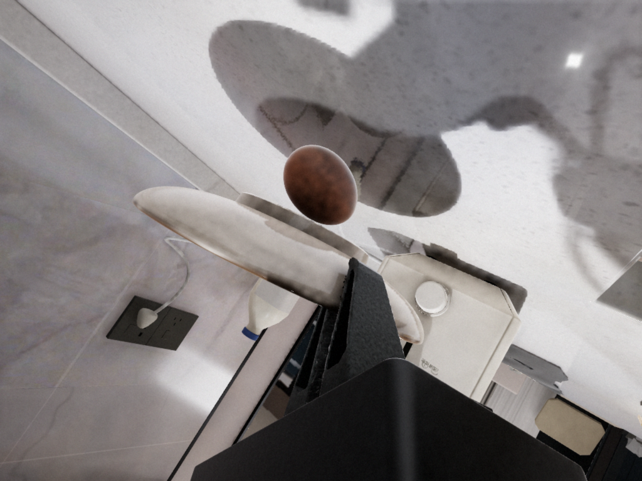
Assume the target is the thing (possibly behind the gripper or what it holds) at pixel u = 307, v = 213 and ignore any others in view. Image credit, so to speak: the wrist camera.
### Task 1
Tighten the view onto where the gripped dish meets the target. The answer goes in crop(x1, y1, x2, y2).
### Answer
crop(220, 150, 400, 330)
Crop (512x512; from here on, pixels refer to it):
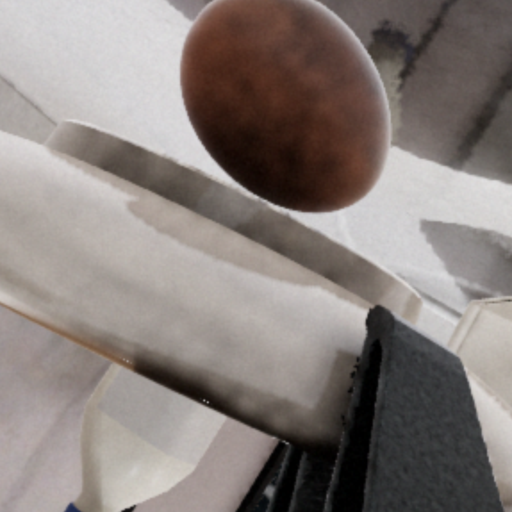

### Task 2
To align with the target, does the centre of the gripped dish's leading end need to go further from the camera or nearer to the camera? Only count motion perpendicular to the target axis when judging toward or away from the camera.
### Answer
further

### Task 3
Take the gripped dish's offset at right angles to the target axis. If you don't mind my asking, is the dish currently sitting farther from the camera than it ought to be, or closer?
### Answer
closer

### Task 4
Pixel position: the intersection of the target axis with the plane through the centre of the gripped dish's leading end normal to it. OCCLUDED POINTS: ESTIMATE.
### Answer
(230, 207)

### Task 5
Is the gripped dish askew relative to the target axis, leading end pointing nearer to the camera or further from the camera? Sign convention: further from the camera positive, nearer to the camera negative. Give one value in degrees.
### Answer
-4

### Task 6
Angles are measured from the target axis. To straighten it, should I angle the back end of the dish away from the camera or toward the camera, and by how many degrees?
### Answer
Toward the camera, 4 degrees

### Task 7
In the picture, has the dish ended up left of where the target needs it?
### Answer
No

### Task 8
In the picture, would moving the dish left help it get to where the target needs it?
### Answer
Yes

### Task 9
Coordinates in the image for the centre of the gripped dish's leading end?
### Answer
(246, 214)

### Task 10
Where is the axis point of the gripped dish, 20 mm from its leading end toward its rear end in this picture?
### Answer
(205, 295)

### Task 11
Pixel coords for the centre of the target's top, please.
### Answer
(248, 181)

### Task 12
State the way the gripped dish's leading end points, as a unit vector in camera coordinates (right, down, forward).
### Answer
[0.45, -0.89, 0.07]

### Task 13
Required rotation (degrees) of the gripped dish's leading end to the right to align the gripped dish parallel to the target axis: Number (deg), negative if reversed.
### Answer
6

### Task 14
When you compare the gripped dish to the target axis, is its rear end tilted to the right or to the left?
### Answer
right

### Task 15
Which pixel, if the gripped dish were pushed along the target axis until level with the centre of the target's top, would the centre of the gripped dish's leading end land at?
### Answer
(263, 186)

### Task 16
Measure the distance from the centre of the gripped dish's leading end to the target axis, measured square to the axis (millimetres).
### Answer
5.8
